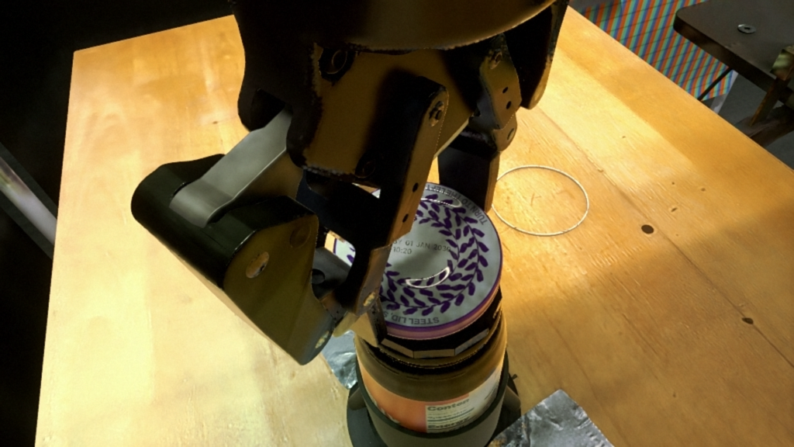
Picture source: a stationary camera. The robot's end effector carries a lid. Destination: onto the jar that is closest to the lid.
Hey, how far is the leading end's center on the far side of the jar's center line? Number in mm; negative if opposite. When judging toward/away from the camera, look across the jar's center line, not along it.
3
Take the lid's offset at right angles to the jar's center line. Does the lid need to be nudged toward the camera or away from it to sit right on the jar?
Toward it
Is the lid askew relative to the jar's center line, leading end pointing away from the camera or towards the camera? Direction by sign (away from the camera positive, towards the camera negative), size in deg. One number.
9
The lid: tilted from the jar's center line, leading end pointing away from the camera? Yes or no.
Yes
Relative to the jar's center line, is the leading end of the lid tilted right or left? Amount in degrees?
4° left
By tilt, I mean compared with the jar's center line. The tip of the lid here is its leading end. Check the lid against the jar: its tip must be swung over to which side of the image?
Right
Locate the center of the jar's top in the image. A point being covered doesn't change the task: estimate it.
(428, 285)
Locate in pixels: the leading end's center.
(417, 258)
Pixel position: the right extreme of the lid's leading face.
(501, 257)
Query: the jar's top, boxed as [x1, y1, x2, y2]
[356, 230, 501, 351]
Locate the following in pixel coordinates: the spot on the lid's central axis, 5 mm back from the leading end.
(417, 251)
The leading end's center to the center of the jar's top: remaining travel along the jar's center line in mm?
15 mm
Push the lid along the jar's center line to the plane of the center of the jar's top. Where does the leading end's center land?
(418, 280)
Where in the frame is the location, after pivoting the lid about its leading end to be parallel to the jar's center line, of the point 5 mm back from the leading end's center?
(416, 250)
